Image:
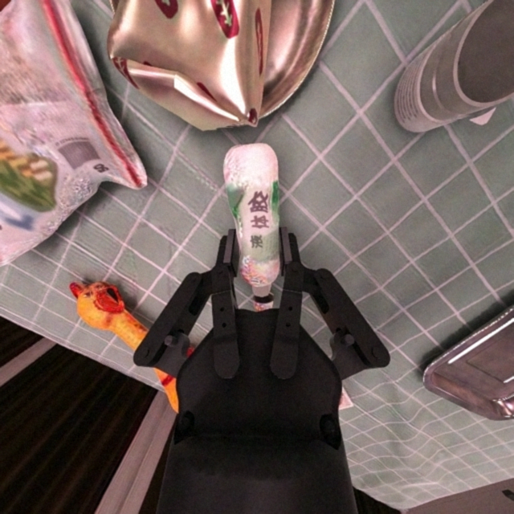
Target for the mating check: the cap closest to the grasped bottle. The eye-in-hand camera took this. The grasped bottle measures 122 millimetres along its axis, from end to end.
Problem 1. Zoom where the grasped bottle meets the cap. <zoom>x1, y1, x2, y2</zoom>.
<zoom>220, 210, 350, 340</zoom>
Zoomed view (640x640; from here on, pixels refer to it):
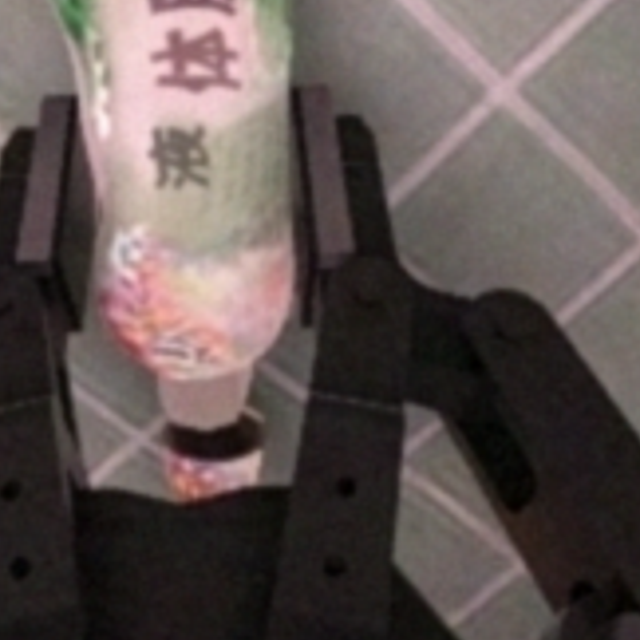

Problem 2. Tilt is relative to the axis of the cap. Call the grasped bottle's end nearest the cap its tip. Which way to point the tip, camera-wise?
Toward the camera.

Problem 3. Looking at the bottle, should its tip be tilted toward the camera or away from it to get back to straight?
toward

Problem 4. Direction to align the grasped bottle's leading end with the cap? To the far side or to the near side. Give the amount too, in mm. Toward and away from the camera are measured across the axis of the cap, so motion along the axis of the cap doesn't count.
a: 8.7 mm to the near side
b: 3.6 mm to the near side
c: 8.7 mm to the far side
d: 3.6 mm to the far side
c

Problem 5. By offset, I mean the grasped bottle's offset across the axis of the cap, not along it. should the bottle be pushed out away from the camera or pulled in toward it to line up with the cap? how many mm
pushed out away from the camera, 8.7 mm

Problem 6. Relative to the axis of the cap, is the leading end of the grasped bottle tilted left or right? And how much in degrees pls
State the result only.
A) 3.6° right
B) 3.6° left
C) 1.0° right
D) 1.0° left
A
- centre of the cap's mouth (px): (214, 432)
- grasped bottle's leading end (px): (207, 400)
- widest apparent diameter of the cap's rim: 90 px
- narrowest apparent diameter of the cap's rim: 55 px
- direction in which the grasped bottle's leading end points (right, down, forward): [0.09, 0.89, 0.45]
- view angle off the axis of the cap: 53.4°
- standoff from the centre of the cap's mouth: 14.0 mm
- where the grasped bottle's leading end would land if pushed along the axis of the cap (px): (208, 458)
